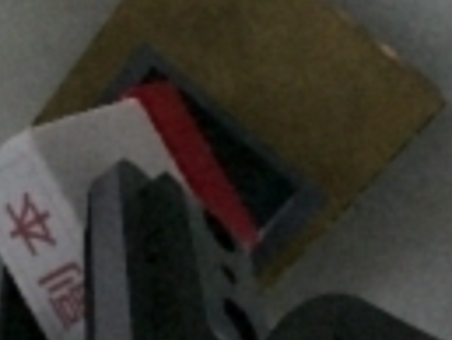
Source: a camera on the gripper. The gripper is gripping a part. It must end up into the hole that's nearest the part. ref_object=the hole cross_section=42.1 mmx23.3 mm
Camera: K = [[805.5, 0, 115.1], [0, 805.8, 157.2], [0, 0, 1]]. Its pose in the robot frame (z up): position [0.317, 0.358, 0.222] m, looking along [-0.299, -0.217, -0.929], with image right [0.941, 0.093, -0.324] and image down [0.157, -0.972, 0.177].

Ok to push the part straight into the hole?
Not yet. Roll the part 19° anticlockwise, as seen from its rear end. Then slide it straight in.
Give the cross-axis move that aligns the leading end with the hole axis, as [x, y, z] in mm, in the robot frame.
[0.3, 0.3, 0.0]
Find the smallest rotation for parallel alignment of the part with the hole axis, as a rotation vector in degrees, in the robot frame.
[2, 1, 0]
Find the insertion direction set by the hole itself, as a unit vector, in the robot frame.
[0.00, 0.00, -1.00]
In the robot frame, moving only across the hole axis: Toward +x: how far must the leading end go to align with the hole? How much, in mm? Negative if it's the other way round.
+0.3
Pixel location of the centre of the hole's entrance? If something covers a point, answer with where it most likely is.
(193, 167)
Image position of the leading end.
(179, 179)
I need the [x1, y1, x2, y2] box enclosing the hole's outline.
[91, 64, 303, 268]
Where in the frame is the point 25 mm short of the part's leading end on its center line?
(141, 202)
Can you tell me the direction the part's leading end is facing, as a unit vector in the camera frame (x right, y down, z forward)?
[0.34, -0.14, 0.93]
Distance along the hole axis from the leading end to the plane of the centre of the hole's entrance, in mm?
Hard to tell at this size: roughly 0 to 15 mm. A closer look would settle it.
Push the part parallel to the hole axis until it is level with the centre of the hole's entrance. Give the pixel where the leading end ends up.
(192, 168)
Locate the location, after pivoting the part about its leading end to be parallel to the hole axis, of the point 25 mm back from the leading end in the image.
(143, 207)
